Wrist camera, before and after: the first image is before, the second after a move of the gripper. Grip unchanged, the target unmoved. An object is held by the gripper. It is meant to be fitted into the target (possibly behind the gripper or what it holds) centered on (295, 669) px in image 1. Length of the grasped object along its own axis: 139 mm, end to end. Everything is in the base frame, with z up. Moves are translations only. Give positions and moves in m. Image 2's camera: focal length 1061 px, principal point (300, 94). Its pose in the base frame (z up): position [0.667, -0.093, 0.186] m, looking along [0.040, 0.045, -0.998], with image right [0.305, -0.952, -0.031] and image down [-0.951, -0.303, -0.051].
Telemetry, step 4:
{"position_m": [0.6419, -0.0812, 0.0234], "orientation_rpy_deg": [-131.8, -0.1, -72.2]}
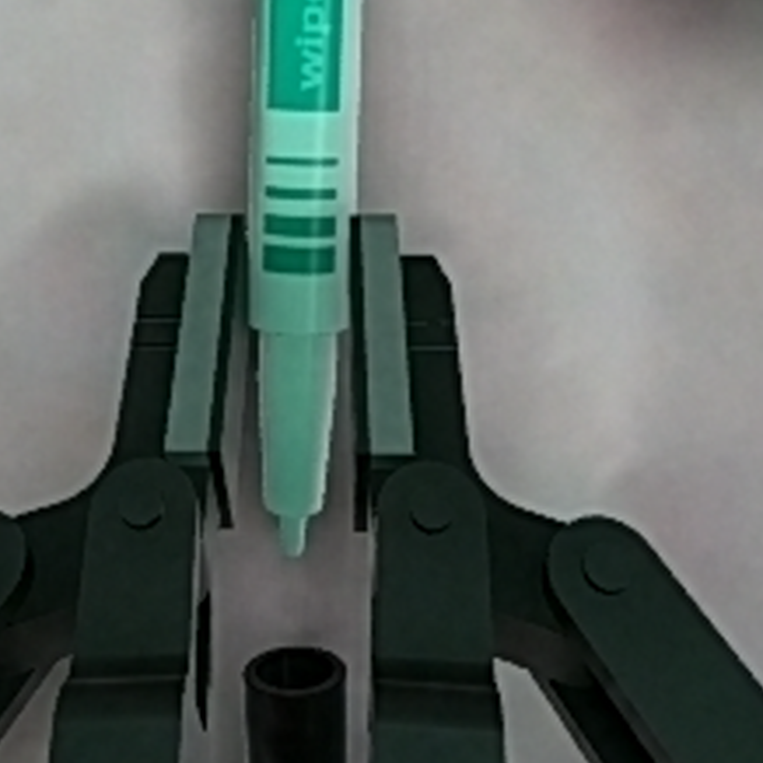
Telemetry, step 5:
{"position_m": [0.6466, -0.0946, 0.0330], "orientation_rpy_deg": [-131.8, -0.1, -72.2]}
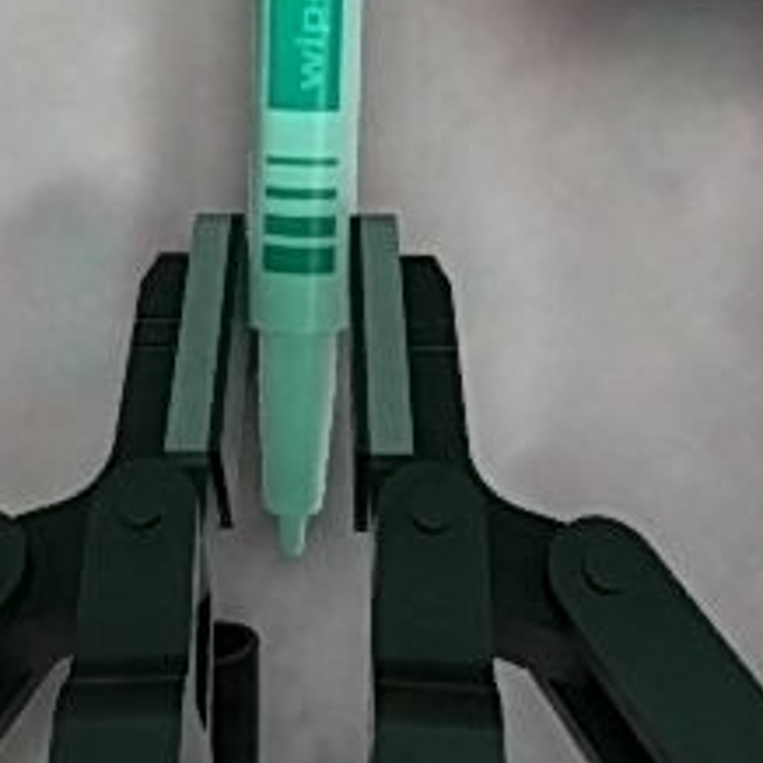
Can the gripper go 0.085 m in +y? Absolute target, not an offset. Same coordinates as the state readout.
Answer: [0.6466, -0.0096, 0.0330]
